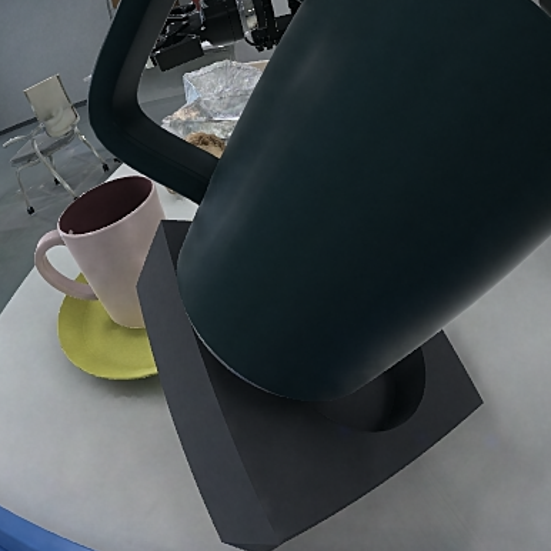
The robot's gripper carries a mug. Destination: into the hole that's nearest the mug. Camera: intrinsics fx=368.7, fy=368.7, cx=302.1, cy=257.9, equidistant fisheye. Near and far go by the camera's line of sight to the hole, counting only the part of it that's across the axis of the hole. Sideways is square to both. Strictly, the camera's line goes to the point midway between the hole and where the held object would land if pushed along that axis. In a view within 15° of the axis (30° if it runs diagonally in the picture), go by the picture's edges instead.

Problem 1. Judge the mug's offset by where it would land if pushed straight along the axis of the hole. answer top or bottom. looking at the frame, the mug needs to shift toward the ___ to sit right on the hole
bottom

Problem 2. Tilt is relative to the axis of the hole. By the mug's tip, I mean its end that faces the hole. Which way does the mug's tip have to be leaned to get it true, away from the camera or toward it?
Away

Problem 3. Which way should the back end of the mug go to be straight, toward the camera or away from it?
Toward the camera, by 4°.

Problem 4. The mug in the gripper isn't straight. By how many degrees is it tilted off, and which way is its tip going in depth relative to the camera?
4°, tip toward the camera

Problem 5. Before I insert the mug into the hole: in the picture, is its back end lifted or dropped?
Lifted

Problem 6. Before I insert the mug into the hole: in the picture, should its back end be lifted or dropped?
Dropped

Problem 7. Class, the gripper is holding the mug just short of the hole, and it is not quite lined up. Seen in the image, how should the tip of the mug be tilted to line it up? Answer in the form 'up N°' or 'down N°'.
up 4°

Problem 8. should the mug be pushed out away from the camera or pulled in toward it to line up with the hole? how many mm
pushed out away from the camera, 24 mm
